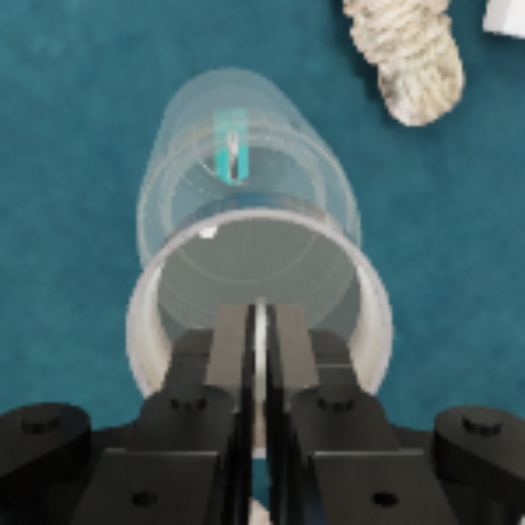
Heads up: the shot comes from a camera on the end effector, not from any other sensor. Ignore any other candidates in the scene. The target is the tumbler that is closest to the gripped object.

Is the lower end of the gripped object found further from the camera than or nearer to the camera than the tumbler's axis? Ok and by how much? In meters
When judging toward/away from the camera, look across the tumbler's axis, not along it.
nearer, 0.0037 m
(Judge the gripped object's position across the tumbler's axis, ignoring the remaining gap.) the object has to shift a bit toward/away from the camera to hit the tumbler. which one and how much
away, 3.7 mm
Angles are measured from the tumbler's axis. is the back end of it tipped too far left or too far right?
left
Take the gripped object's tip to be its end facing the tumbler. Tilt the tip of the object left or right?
Left
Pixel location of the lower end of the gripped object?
[259, 299]
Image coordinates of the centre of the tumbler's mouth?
[251, 244]
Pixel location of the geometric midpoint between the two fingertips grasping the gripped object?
[260, 369]
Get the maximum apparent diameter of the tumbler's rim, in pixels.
198 px
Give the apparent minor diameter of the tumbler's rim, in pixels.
187 px
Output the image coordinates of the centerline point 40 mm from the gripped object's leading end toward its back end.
[260, 379]
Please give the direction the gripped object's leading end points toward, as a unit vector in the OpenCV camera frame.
[-0.03, -0.26, 0.96]
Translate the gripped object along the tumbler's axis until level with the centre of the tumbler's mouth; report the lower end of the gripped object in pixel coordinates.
[246, 232]
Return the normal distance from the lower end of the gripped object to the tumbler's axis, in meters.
0.0038 m
